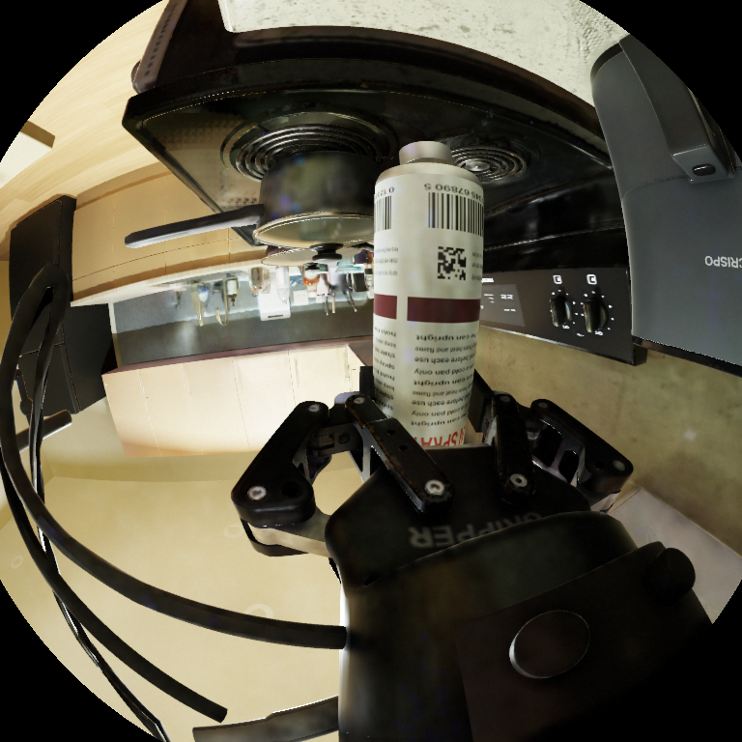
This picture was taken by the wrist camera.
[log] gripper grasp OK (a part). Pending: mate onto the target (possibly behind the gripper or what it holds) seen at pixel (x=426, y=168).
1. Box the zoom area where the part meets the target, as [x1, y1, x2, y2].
[270, 130, 520, 380]
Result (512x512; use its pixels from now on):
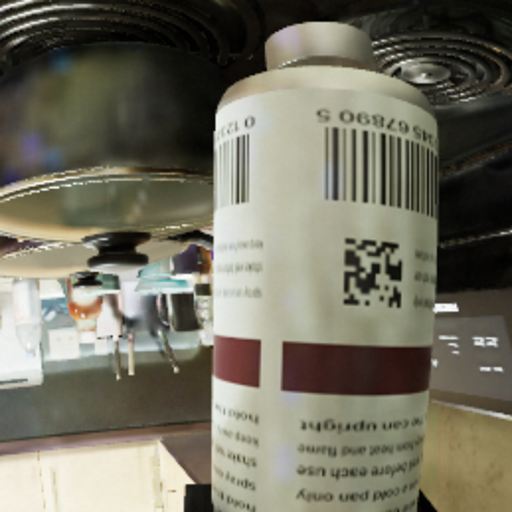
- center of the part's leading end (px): [326, 101]
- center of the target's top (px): [321, 79]
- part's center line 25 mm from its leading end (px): [326, 197]
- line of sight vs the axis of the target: 66 deg
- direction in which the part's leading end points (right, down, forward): [0.01, -0.95, -0.32]
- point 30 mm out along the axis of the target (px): [332, 193]
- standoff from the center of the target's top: 0.54 cm
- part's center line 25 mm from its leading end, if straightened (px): [334, 196]
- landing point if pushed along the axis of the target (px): [324, 81]
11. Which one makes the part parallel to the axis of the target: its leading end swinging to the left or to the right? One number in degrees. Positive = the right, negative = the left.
-5
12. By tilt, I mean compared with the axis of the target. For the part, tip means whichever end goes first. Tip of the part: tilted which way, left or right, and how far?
5° to the right
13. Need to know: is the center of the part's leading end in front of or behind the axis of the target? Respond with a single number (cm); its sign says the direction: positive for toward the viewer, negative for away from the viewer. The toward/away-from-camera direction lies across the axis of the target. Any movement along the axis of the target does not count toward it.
-0.18
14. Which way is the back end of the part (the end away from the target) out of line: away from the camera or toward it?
Away from the camera
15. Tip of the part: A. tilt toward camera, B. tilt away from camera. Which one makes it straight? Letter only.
B
